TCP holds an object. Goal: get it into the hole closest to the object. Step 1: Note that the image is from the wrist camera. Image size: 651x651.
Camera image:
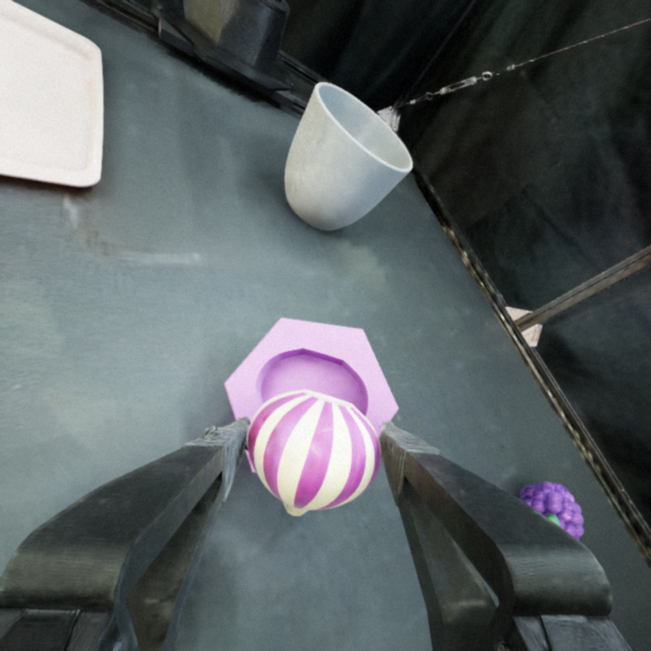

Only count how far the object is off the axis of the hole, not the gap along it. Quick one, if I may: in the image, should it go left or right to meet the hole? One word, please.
left
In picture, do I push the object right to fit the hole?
No
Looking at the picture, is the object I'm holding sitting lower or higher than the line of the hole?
lower
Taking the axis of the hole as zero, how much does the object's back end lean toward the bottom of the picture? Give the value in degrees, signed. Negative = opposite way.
+11
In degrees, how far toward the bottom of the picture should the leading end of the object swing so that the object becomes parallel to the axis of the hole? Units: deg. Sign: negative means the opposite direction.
+11
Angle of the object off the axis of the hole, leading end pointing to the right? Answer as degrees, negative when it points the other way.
-2
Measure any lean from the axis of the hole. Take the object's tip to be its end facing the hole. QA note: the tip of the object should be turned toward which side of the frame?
Right
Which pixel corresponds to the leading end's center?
(313, 444)
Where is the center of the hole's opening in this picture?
(311, 395)
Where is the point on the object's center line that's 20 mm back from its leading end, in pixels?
(314, 460)
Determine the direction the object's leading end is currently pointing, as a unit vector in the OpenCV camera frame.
[-0.06, 0.09, 0.99]
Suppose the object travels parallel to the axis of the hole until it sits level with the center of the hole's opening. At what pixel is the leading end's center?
(314, 439)
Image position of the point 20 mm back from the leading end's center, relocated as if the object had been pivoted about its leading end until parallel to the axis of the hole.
(312, 449)
